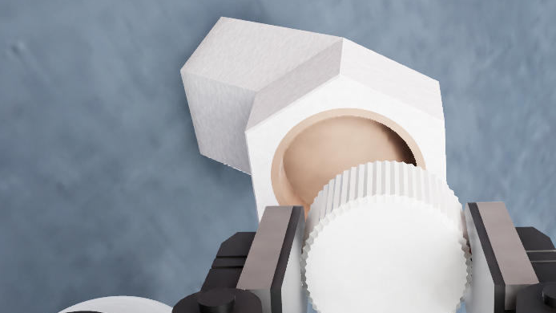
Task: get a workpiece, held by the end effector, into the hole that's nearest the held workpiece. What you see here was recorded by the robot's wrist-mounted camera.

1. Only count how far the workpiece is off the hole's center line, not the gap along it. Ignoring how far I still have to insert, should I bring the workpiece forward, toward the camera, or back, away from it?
I should bring it back.

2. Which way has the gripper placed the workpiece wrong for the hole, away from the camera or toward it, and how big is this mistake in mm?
Toward the camera, 11.4 mm.

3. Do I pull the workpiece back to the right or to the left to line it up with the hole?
left

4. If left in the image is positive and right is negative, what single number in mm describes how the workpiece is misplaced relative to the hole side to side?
-8.3 mm

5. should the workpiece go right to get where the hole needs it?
no

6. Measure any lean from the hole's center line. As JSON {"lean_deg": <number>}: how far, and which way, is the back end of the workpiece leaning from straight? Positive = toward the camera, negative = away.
{"lean_deg": 5}

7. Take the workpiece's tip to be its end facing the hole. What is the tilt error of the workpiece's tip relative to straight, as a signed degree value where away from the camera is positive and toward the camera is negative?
+5°

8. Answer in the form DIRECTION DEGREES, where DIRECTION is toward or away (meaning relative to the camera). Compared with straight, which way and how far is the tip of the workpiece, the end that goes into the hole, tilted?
away 5
